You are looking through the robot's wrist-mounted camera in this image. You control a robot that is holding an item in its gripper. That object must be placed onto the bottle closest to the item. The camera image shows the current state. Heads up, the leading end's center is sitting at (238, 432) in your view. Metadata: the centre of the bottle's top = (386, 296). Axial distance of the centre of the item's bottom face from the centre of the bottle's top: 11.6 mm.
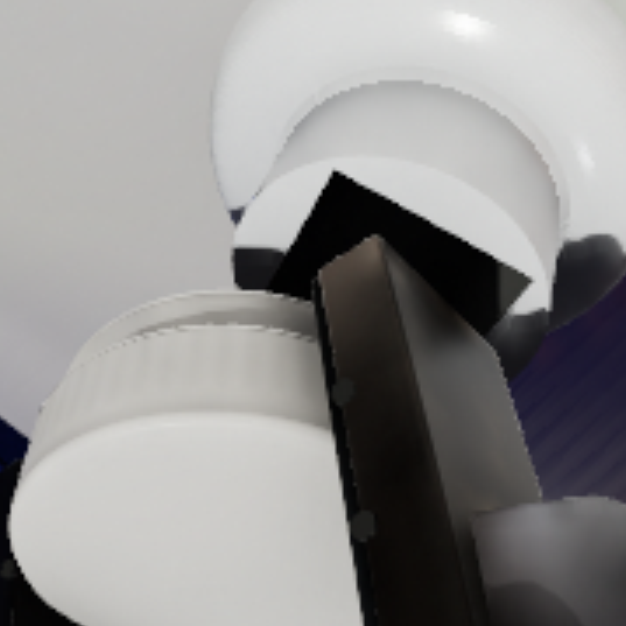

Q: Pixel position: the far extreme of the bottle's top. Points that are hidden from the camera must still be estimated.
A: (341, 393)

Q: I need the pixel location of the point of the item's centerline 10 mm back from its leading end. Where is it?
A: (232, 510)

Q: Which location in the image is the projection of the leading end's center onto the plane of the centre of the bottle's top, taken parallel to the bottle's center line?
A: (274, 353)

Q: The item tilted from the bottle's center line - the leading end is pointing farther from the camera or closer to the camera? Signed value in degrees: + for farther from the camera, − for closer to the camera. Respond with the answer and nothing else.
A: 8

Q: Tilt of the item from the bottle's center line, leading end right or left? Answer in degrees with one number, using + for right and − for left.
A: -15

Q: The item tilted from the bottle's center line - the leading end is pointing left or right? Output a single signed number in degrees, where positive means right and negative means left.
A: -15

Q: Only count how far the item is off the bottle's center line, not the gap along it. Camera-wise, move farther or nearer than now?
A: Nearer

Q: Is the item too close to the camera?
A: No.
